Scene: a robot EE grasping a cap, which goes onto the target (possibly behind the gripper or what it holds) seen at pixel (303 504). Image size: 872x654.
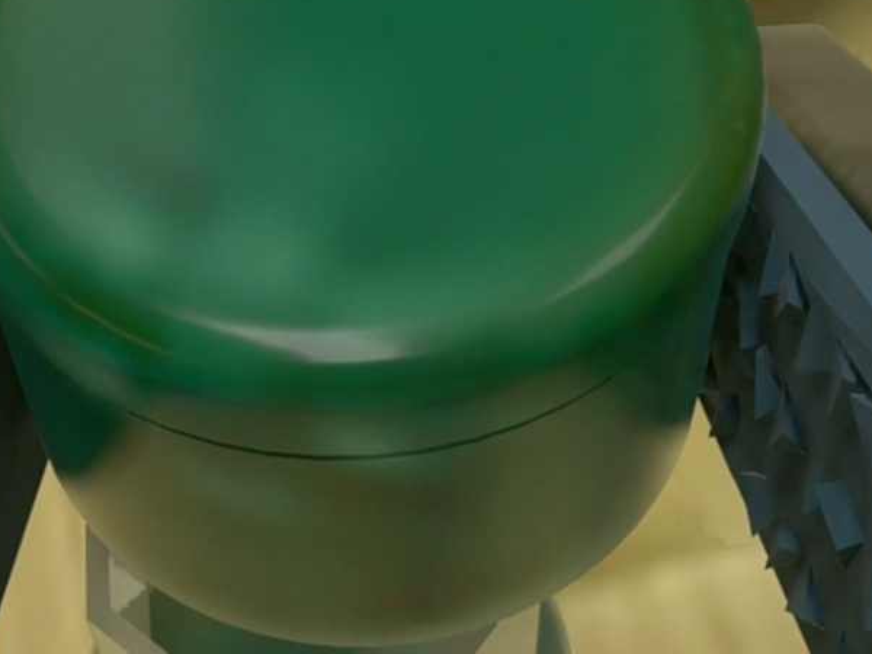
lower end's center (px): (361, 331)
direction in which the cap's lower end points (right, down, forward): [0.07, 0.66, 0.75]
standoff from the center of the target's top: 19 mm
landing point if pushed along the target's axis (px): (372, 506)
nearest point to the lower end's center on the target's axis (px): (280, 329)

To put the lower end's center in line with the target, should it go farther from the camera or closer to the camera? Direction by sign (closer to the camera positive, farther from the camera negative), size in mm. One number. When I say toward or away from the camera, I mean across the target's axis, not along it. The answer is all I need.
-1

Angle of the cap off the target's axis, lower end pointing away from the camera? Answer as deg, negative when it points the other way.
0
